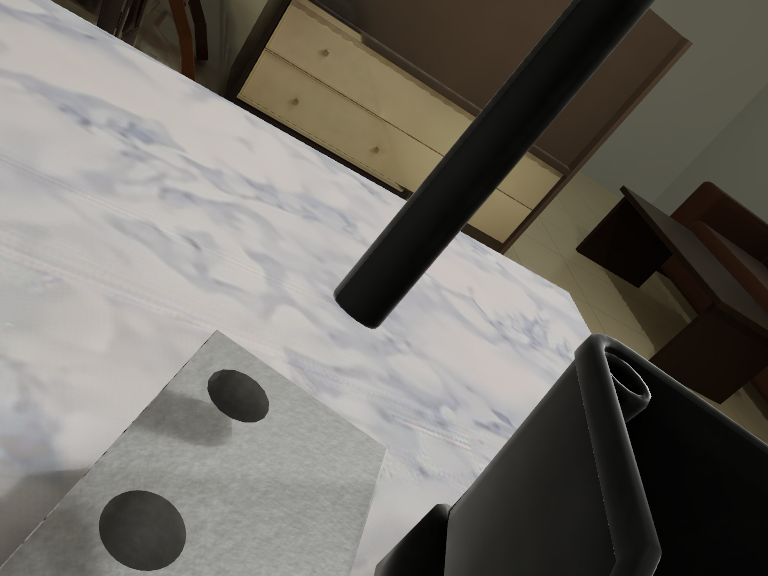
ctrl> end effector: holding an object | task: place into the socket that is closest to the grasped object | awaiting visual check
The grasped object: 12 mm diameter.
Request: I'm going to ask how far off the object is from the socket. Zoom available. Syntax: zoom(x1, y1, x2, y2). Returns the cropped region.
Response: zoom(50, 130, 440, 520)
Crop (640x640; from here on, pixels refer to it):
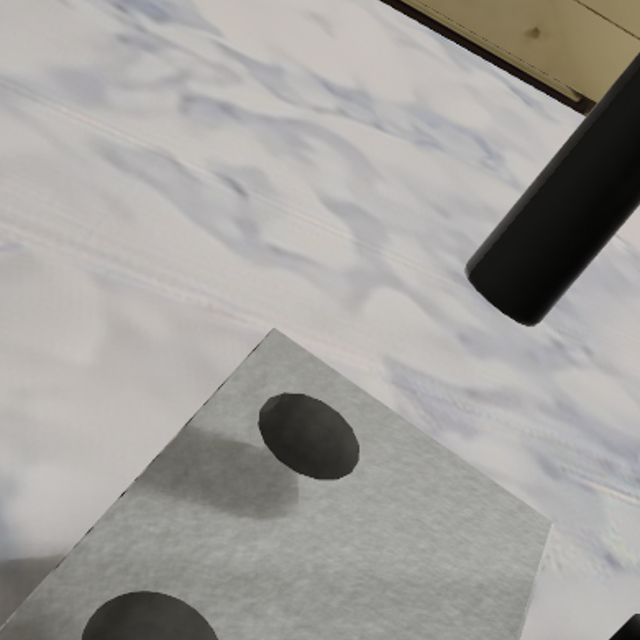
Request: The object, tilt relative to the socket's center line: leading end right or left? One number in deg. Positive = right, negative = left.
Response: -2
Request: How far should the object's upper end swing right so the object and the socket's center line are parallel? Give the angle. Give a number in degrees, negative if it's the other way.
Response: -2
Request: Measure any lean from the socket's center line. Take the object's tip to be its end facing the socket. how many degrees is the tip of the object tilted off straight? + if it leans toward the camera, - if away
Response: +16°
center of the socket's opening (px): [310, 435]
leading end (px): [499, 296]
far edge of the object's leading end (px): [504, 287]
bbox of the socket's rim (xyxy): [257, 393, 359, 480]
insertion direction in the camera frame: [-0.56, 0.71, 0.44]
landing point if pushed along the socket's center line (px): [364, 469]
